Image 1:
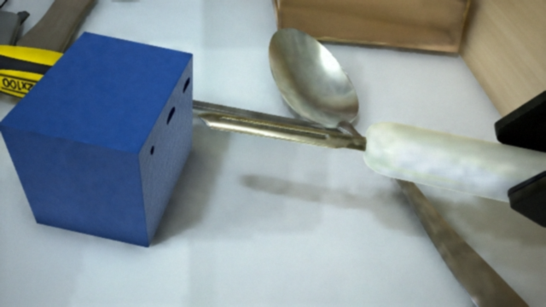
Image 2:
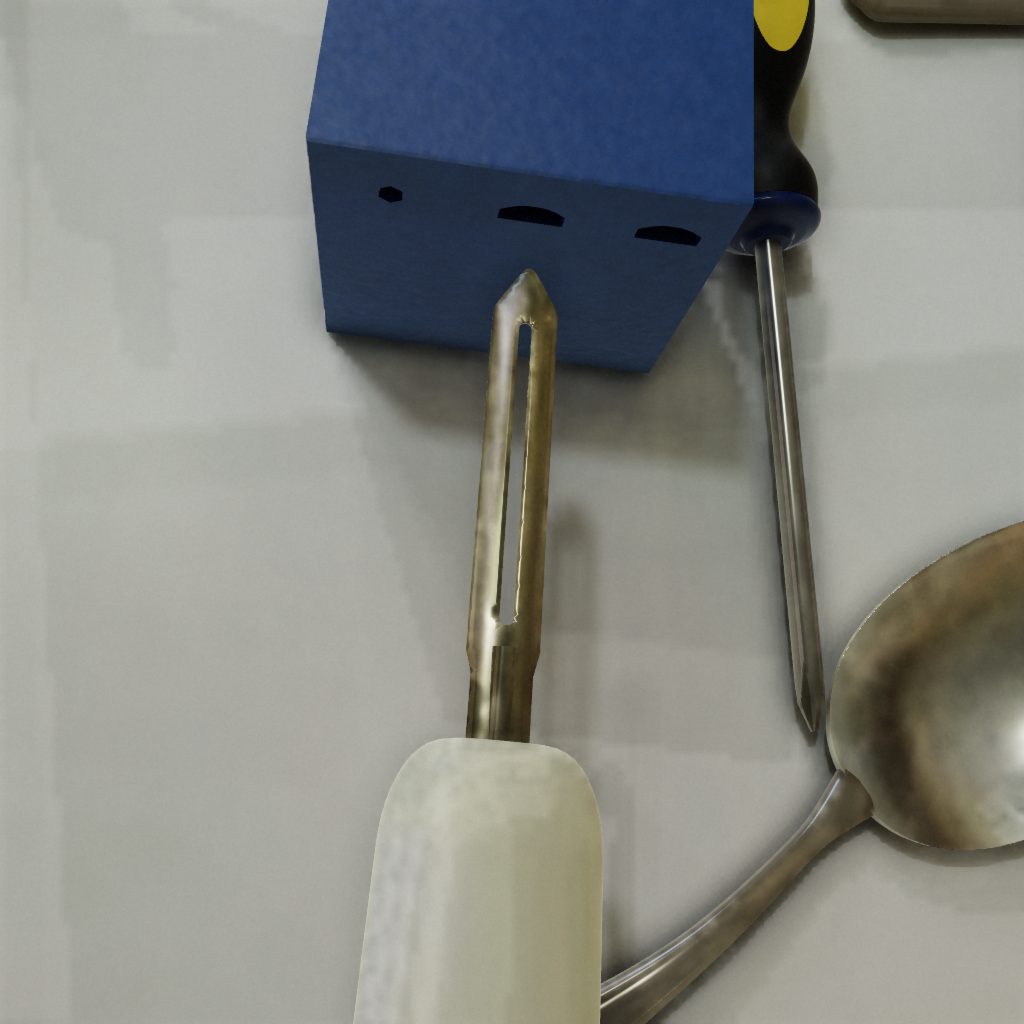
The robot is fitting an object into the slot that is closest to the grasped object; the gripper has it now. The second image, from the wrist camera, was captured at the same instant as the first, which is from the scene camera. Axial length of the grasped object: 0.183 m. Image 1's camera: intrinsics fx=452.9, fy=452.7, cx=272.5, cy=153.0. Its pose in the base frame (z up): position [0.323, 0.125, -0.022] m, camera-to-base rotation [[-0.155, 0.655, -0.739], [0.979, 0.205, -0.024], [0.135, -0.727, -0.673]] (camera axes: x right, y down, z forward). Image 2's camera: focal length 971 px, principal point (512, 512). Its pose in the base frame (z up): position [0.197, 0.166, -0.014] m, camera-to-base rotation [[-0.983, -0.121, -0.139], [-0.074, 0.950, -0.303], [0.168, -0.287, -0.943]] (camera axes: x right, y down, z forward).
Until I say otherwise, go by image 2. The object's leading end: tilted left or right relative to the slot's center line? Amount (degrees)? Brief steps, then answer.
Leading end at (529, 269)
50 mm back along its center line: (505, 591)
If it were straight, that would be at (504, 592)
The difference has a component of 0.7 px right
At about 7.39 px/mm, that's 0.7 / 7.39 = 0.1 mm
Its tail end leans asin(0.1 / 50) = 0° that way
Answer: 0°
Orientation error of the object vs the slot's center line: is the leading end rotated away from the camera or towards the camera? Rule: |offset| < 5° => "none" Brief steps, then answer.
Leading end at (529, 269)
50 mm back along its center line: (505, 591)
If it were straight, that would be at (504, 592)
The difference has a component of 0.7 px towards the camera
At about 1.65 px/mm, that's 0.7 / 1.65 = 0.4 mm
Its tail end leans asin(0.4 / 50) = 0° that way
Answer: none
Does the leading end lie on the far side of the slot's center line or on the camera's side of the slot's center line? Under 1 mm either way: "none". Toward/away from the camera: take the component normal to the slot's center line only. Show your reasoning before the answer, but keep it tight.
Image 2: leading end at (529, 269), slot at (531, 214)
Image 1: leading end at (197, 115), slot at (170, 114)
Let g be the gap along the axis, d the offset away from image 2's camera, and s the offset to the right in image 2
s ≈ 0.3 mm
In image 2 it looks 8.0 mm out along the axis: 0.82 g + 0.57 d = 8.0
In image 1 it looks -2.1 mm across the axis (down is positive): 0.66 d - 0.75 s = -2.1
Solving: g = 11.7 mm, d = -2.8 mm
Answer: camera's side
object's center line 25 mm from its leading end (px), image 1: (256, 126)
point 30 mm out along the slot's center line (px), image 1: (240, 129)
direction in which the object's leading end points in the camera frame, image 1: [-0.98, -0.20, 0.03]
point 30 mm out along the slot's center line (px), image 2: (518, 388)
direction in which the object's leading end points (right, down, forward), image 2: [0.07, -0.95, 0.31]
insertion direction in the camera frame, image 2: [0.07, -0.95, 0.30]
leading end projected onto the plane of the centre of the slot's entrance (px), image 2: (534, 204)
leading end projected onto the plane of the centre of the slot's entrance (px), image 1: (170, 109)
